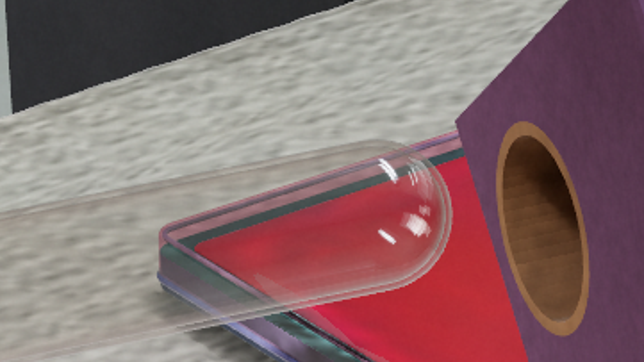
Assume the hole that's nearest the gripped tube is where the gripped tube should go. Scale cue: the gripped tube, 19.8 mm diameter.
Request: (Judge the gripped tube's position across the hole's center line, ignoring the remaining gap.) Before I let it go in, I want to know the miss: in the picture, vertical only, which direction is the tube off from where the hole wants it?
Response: Up
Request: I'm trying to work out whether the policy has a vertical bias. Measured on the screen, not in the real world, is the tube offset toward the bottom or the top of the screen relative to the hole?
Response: Top
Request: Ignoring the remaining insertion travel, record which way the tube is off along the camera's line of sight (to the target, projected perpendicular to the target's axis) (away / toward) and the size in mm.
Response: Toward, 1 mm
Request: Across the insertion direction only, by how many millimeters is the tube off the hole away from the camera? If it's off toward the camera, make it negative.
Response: -1 mm
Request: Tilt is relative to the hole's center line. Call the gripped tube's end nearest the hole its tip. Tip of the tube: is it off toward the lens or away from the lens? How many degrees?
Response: Toward the lens, 7.0°
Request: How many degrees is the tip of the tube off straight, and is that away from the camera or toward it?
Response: 7.0°, toward the camera
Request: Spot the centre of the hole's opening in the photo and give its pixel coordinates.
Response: (542,228)
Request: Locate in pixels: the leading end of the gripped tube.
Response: (448,200)
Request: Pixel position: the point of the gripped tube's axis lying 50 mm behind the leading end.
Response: (78,274)
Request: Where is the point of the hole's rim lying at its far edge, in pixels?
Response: (507,236)
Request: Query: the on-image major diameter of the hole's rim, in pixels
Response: 190 px
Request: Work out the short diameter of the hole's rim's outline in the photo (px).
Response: 72 px
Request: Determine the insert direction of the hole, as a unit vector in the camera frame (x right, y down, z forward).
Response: [0.92, -0.20, 0.33]
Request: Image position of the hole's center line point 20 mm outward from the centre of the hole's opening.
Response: (403,258)
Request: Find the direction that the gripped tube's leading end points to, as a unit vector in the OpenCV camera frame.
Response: [0.96, -0.20, 0.21]
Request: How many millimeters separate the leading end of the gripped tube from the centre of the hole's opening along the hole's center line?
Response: 13 mm
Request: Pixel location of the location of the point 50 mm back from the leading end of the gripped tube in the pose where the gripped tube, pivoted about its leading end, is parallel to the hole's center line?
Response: (90,276)
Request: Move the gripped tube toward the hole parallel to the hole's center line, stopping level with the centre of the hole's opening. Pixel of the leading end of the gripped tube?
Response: (536,182)
